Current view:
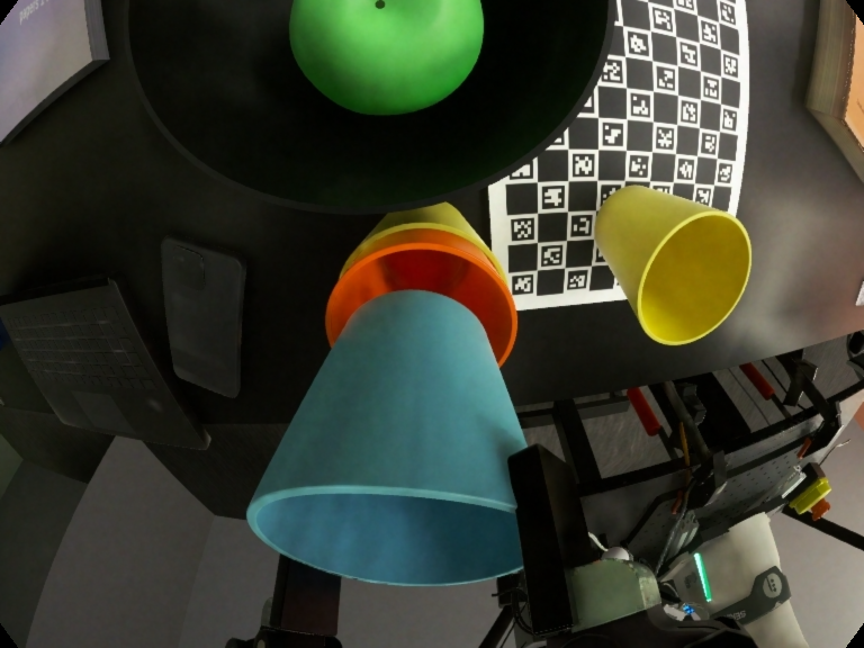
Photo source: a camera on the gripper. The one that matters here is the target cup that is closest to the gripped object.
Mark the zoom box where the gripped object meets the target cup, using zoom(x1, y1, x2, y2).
zoom(140, 150, 590, 600)
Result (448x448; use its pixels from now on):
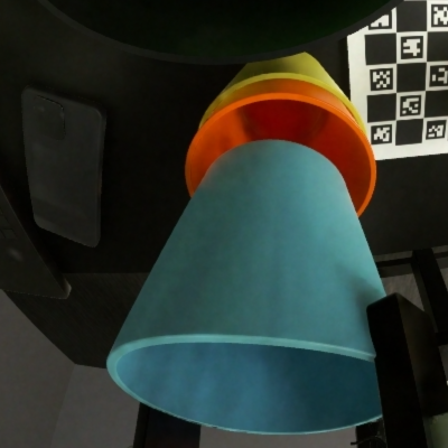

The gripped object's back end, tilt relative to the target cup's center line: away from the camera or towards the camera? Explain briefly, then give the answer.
If it were straight, the gripped object would be seen about 39° from end-on
It's seen about 41° from end-on
Its back end leans 41 - 39 = 2° away from the camera, so its leading end points towards the camera
=> Away

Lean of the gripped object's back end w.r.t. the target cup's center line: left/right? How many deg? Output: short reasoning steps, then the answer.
Leading end at x=274, y=199
50 mm back along its center line: x=265, y=308
If it were straight, that would be at x=269, y=305
The difference has a component of 4.2 px left
At about 3.37 px/mm, that's 4.2 / 3.37 = 1.2 mm
Its back end leans asin(1.2 / 50) = 1° that way, so its leading end points right
=> Left, 1°

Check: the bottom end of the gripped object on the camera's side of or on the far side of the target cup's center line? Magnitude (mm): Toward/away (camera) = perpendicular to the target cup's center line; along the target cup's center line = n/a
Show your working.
Leading end at x=274, y=199, target cup at x=280, y=183
Gap along the axis ≈ 5.5 mm
Pushed straight in, it lands at x=274, y=191
Its miss has a component of 7.7 px away from the camera
Scale that way ≈ 1.97 px/mm
Offset = 7.7 / 1.97 = 3.9 mm
=> Far side, 3.9 mm

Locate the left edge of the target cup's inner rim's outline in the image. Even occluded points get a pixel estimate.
x=190, y=180

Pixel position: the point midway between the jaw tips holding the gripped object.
x=264, y=327

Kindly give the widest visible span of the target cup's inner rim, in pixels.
179 px

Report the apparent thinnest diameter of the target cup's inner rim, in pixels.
145 px

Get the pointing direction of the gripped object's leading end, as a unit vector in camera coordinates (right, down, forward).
[0.02, -0.60, 0.80]

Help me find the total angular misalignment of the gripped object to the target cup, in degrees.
2°
